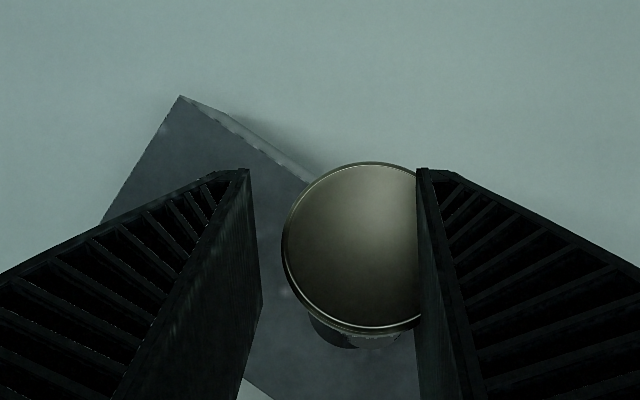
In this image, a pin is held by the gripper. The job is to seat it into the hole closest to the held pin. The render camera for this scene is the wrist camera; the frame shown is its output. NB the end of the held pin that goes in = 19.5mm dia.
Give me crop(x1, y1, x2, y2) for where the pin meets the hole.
crop(240, 150, 490, 400)
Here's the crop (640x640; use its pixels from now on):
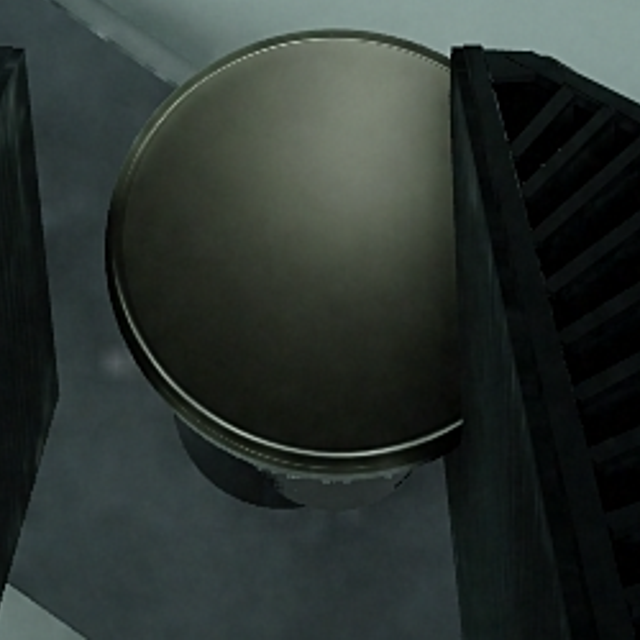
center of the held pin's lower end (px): (332, 413)
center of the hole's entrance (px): (279, 403)
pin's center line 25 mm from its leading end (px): (332, 366)
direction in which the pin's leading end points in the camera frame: [0.09, 0.37, 0.93]
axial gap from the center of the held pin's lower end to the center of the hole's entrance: 9 mm
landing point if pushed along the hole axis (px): (332, 390)
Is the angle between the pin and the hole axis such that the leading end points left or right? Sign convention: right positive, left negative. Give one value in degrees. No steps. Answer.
2
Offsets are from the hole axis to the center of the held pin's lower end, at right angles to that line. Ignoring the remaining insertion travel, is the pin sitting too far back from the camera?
No.
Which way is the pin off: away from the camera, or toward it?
toward
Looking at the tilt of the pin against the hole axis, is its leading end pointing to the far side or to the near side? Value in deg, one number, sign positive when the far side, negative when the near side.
25
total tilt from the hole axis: 25°
